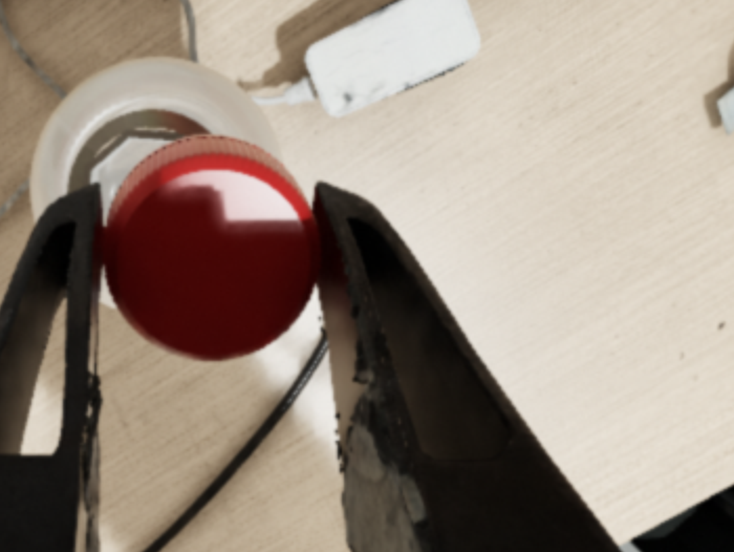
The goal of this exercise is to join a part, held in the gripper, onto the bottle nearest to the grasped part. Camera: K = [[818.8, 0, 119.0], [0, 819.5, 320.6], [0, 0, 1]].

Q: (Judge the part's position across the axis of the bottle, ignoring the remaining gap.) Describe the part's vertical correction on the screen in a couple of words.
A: Move it up

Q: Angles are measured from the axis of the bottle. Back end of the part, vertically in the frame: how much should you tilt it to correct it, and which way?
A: 9°, up

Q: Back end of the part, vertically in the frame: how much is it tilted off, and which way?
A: 9°, down

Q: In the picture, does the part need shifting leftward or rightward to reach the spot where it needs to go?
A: It needs shifting leftward.
